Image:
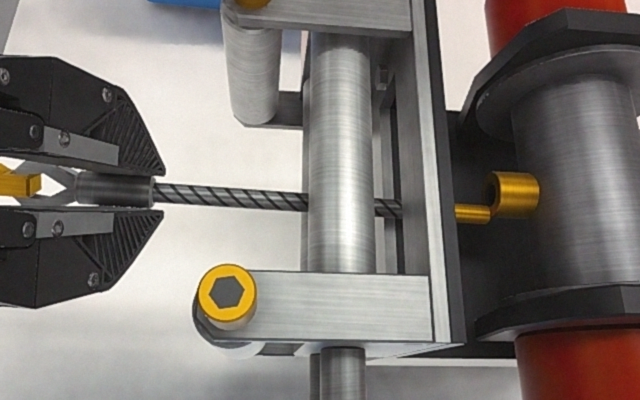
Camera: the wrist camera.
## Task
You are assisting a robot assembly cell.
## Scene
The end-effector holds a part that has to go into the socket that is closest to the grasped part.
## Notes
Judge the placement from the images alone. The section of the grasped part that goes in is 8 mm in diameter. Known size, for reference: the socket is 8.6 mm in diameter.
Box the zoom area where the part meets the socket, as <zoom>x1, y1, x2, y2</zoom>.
<zoom>430, 170, 530, 270</zoom>
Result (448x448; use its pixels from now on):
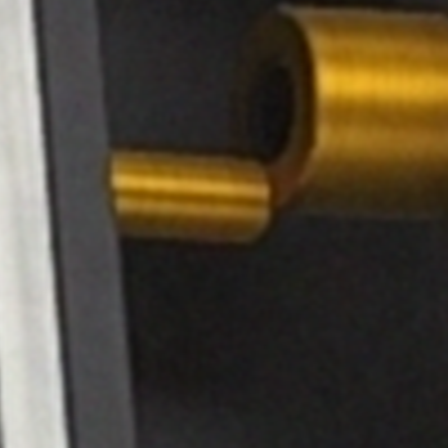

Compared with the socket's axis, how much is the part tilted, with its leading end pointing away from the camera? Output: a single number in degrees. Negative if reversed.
4

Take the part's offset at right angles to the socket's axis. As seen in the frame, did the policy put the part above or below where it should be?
Below

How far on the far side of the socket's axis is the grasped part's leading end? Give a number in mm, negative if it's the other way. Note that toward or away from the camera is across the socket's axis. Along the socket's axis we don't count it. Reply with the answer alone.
1.4

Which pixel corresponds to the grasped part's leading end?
(255, 201)

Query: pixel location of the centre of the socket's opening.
(271, 109)

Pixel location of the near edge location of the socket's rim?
(292, 109)

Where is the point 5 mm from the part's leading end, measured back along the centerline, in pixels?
(207, 198)

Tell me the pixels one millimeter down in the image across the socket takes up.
10.3

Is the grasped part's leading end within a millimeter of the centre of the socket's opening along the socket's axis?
Yes

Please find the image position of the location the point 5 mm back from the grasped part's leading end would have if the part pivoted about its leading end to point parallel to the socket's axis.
(206, 199)

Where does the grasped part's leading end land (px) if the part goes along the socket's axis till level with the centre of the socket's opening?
(260, 202)
